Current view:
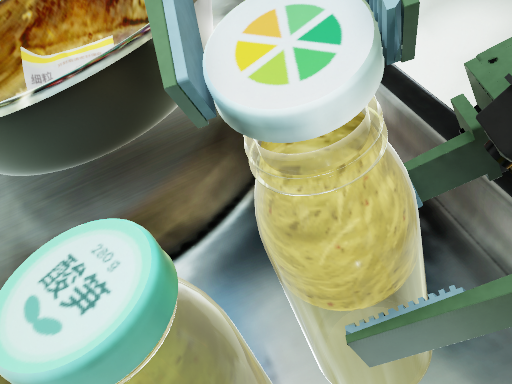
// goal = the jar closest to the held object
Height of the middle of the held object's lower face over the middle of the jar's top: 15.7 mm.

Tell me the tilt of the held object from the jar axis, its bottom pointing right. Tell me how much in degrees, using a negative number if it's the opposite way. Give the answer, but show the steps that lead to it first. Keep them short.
Bottom at (295, 72)
10 mm back along its center line: (288, 48)
If it were straight, that would be at (286, 42)
The difference has a component of 0.2 px right
At about 3.52 px/mm, that's 0.2 / 3.52 = 0.1 mm
Its top leans asin(0.1 / 10) = 1° that way, so its bottom points left
So: -1
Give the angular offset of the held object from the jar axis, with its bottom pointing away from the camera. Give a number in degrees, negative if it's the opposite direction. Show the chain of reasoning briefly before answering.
If it were straight, the held object would be seen about 61° from end-on
It's seen about 44° from end-on
Its top leans 61 - 44 = 17° toward the camera, so its bottom points away from the camera
So: 17
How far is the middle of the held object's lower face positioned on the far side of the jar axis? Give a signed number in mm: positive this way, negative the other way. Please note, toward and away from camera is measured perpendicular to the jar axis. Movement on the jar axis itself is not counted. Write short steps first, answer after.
Bottom at (295, 72), jar at (306, 112)
Gap along the axis ≈ 15.7 mm
Pushed straight on, it lands at (306, 114)
Its miss has a component of 1.5 px toward the camera
Scale that way ≈ 1.74 px/mm
Offset = 1.5 / 1.74 = 0.9 mm
So: -0.9
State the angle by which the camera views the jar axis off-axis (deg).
56°
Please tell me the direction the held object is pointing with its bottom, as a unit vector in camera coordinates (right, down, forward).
[0.26, 0.48, 0.84]
